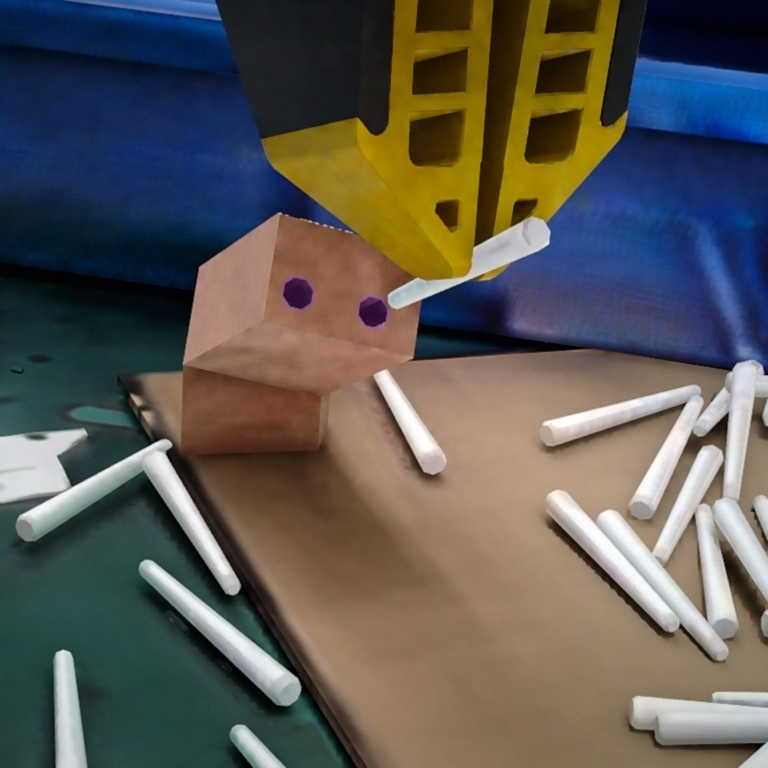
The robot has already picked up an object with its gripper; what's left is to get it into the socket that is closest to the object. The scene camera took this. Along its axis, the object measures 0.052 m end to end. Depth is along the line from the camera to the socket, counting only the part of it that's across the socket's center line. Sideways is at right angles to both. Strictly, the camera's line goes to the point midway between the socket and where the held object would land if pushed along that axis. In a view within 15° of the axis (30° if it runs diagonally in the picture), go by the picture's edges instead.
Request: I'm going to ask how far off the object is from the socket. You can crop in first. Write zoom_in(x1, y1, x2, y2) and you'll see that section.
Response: zoom_in(320, 240, 440, 360)
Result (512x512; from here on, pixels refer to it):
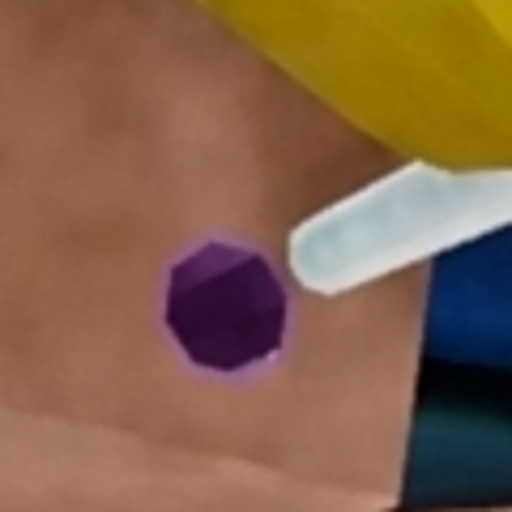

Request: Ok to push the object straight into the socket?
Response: No. Swing the object's tail end 6° nearer to the camera, pivoting on its leading end. Then guide it straight in.
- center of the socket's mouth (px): (226,308)
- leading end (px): (313,260)
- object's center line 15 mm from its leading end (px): (477,182)
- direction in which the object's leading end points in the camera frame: [-0.48, 0.19, 0.86]
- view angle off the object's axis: 32°
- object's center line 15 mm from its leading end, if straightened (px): (450,192)
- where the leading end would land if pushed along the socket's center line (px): (232,300)
